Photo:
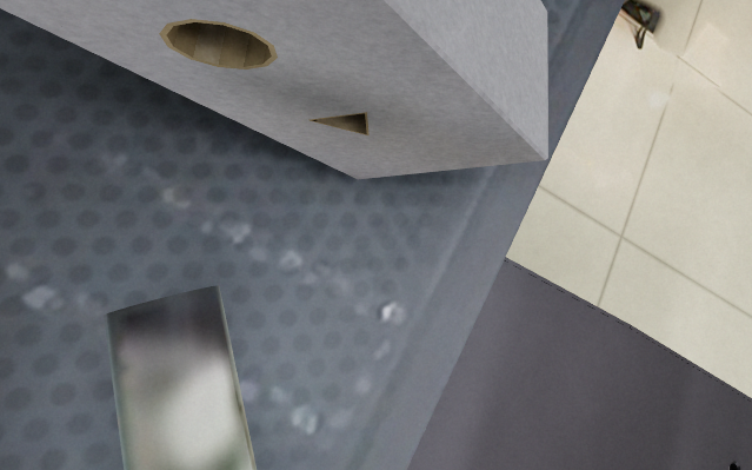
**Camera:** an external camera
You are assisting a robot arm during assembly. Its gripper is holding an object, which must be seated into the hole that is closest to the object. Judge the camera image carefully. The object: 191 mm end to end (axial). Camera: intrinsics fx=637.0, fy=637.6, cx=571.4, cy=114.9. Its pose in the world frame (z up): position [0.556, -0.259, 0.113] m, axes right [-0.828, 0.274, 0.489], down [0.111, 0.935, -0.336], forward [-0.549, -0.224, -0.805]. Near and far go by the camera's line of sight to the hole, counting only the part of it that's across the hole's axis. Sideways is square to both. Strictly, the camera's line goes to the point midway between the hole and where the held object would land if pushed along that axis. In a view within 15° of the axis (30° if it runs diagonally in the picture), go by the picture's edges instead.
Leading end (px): [164, 299]
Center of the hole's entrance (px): [220, 46]
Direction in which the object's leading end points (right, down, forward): [-0.26, -0.95, 0.17]
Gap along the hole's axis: 32.0 mm
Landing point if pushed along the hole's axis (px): [218, 45]
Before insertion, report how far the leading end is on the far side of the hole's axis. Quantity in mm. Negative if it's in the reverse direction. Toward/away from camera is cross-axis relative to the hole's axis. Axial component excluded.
0.0
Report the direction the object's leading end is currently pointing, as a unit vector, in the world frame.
[0.02, -1.00, 0.06]
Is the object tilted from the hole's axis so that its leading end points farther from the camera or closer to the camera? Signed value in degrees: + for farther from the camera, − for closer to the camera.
-3
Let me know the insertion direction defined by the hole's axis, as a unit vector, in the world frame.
[-0.29, -0.96, 0.00]
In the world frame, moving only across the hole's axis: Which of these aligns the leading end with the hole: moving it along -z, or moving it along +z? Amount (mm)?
0.0 mm
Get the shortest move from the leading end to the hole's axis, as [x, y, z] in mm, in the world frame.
[-0.2, 0.1, 0.0]
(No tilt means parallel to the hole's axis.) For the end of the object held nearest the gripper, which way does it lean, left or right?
right
